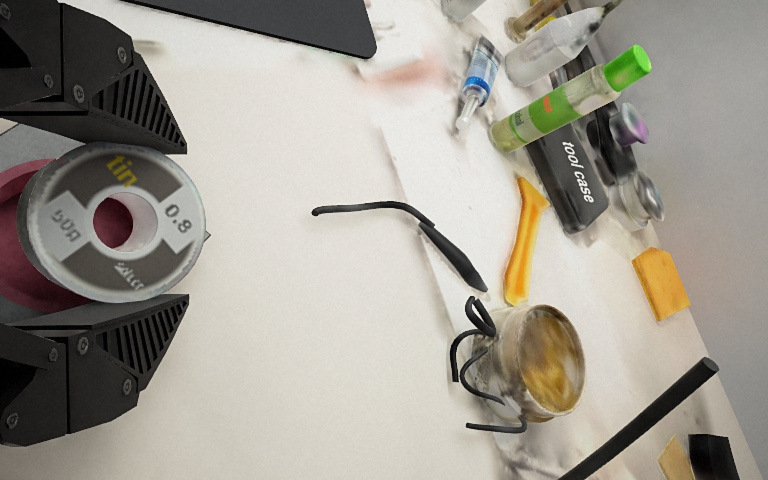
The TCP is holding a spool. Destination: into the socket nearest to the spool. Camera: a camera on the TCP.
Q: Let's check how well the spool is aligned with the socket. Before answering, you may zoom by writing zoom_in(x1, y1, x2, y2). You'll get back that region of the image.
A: zoom_in(0, 130, 320, 450)
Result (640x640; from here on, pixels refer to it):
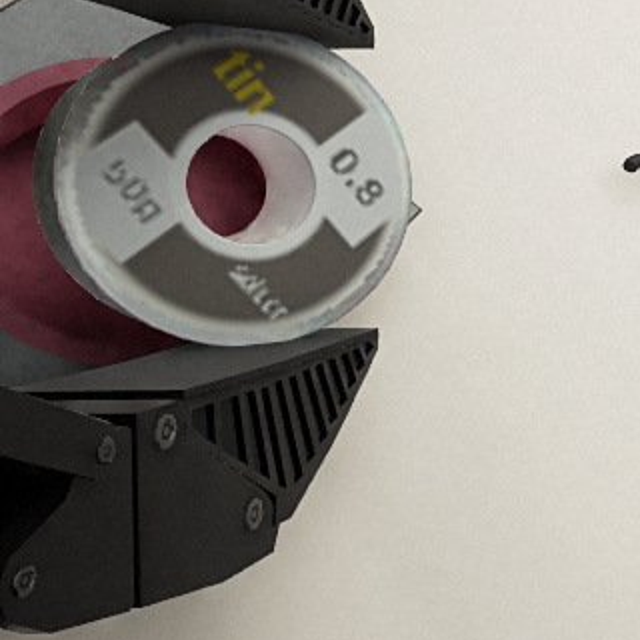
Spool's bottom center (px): (209, 186)
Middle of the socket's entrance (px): (140, 206)
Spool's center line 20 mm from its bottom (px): (237, 187)
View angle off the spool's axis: 13°
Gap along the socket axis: 16.0 mm
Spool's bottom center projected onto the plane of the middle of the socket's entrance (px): (198, 211)
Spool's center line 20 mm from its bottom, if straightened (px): (224, 150)

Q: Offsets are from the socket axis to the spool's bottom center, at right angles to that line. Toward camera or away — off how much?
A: 2.4 mm away from the camera.

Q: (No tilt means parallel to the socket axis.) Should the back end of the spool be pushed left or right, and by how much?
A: Left, 11°

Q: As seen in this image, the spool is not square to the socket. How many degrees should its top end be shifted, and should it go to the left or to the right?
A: 11 degrees, to the left

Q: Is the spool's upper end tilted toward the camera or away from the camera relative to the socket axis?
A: Toward

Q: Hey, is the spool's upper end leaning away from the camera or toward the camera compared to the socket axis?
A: Toward

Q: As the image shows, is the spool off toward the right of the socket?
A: Yes
